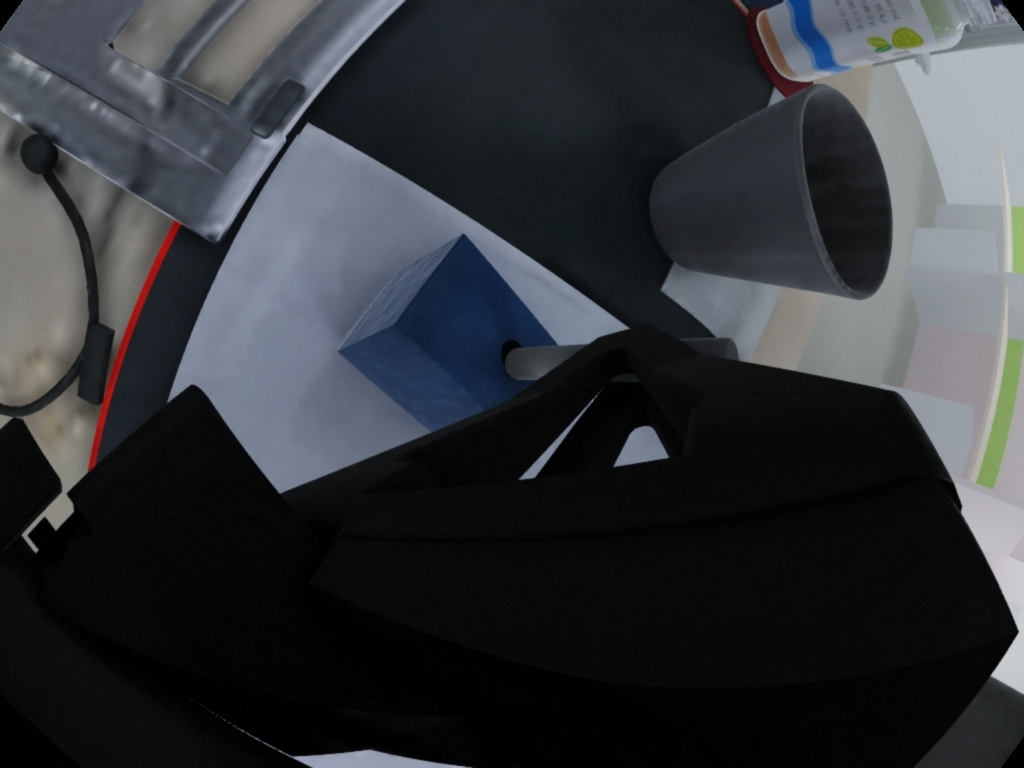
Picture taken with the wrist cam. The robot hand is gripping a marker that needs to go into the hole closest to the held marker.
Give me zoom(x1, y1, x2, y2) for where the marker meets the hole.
zoom(480, 310, 580, 410)
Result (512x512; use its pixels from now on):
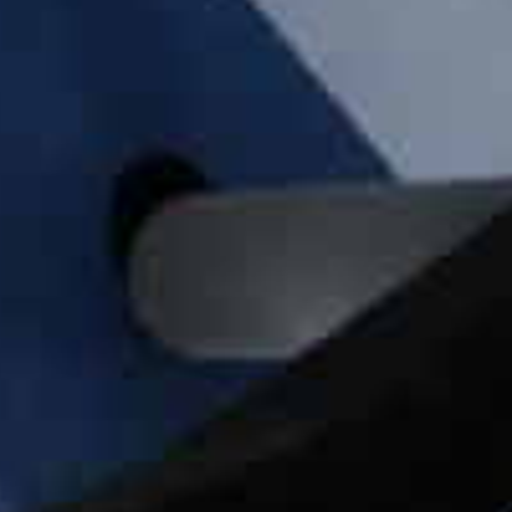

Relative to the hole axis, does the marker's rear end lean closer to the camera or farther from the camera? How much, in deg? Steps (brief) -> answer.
If it were straight, the marker would be seen about 47° from end-on
It's seen about 41° from end-on
Its rear end leans 47 - 41 = 6° closer to the camera, so its leading end points farther from the camera
So: 6° closer

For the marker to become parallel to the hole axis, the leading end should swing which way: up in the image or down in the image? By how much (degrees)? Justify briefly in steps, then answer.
Leading end at [183, 275]
10 mm back along its center line: [304, 272]
If it were straight, that would be at [315, 247]
The difference has a component of 21.8 px down in the image
At about 18.43 px/mm, that's 21.8 / 18.43 = 1.2 mm
Its rear end leans asin(1.2 / 10) = 7° that way, so its leading end points up in the image
So: 7° down
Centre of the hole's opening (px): [171, 237]
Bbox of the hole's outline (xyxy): [109, 152, 231, 322]
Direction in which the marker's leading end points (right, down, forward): [-0.65, -0.02, 0.76]
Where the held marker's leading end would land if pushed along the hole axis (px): [173, 277]
